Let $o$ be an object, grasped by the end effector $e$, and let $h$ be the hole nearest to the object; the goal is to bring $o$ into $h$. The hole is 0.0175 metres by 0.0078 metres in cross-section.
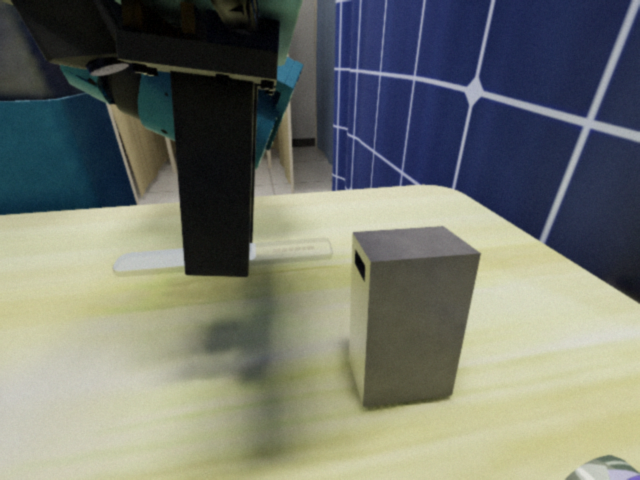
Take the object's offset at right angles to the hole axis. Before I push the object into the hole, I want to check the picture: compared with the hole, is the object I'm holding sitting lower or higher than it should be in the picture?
higher
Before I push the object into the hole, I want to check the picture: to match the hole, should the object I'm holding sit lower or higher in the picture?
lower
